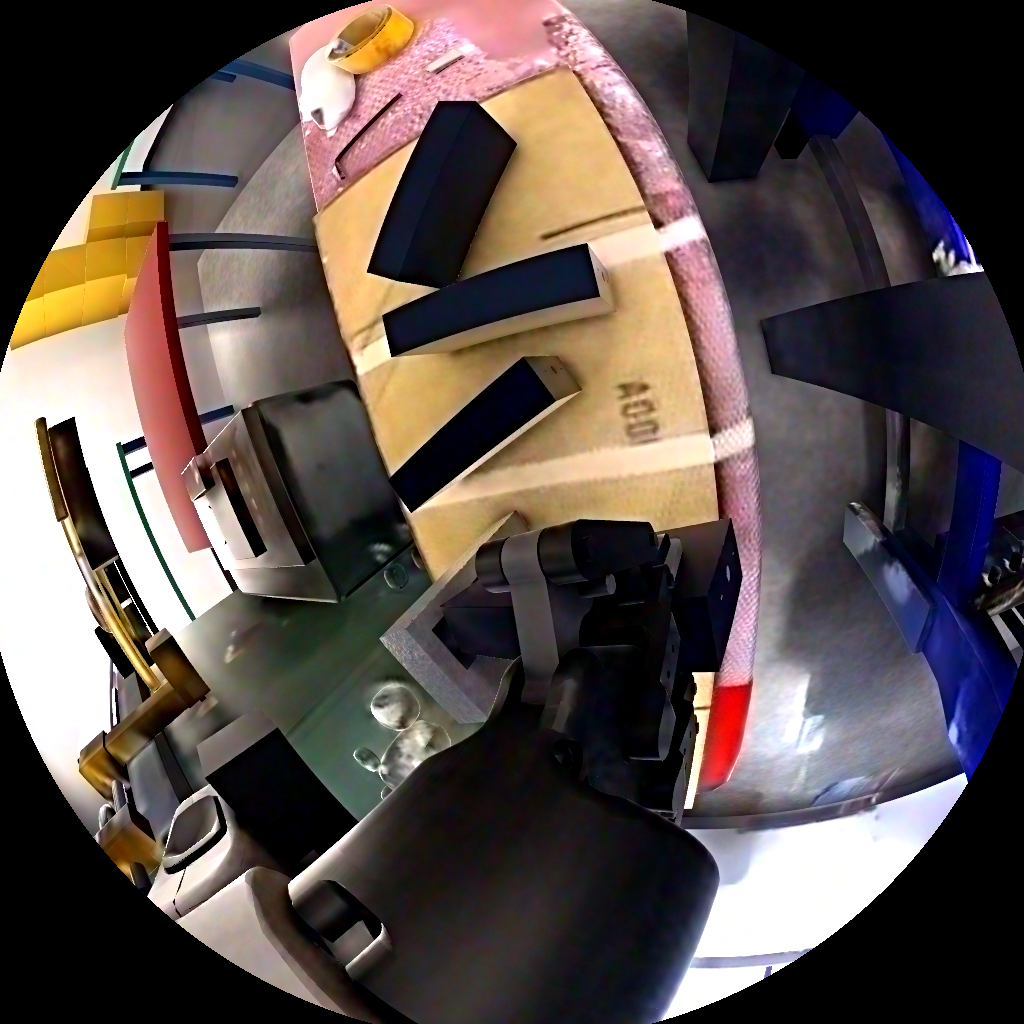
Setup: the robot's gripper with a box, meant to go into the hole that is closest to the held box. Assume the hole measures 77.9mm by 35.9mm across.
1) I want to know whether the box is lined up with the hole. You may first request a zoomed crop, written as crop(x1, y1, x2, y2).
crop(300, 350, 720, 770)
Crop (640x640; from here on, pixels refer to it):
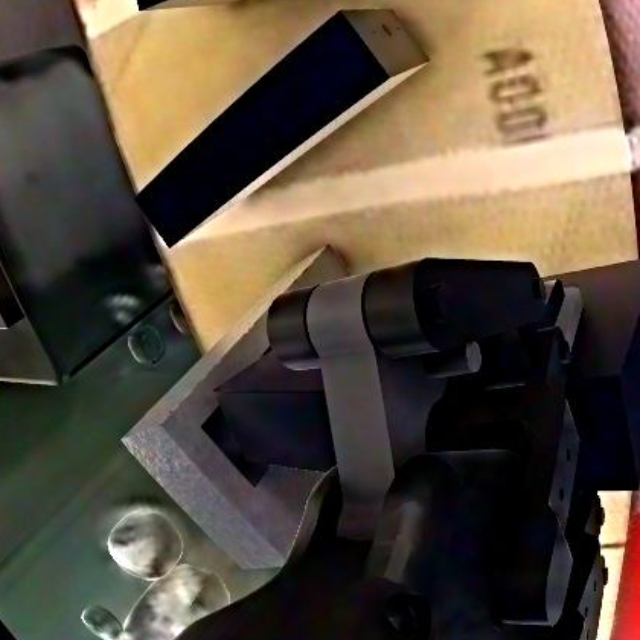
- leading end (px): [289, 381]
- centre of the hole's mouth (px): [270, 402]
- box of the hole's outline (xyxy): [200, 329, 325, 488]
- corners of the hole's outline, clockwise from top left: [284, 329], [325, 382], [255, 488], [200, 426]
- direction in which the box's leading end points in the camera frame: [-0.71, 0.19, 0.68]
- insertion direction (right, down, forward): [-0.71, 0.44, 0.55]
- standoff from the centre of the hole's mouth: 15.0 mm
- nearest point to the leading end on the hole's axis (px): [292, 393]
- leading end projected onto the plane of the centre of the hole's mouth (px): [268, 391]
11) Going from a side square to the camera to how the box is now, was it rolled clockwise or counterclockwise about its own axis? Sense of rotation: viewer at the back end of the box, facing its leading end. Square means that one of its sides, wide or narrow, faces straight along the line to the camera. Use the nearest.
counterclockwise
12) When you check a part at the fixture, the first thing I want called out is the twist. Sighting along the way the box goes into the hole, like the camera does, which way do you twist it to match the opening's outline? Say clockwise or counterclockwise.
counterclockwise
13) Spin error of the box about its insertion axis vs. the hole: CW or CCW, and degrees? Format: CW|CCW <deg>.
CW 9
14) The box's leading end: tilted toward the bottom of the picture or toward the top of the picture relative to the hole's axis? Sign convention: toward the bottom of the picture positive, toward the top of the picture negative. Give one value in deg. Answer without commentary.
-15
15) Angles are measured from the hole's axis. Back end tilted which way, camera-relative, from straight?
Toward the camera.
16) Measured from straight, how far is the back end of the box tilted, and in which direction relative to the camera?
8°, toward the camera
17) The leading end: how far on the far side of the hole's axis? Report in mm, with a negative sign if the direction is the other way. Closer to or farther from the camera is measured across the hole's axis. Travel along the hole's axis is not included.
1.4
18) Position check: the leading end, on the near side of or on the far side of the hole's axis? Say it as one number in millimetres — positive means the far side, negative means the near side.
1.4
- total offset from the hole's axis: 5.6 mm
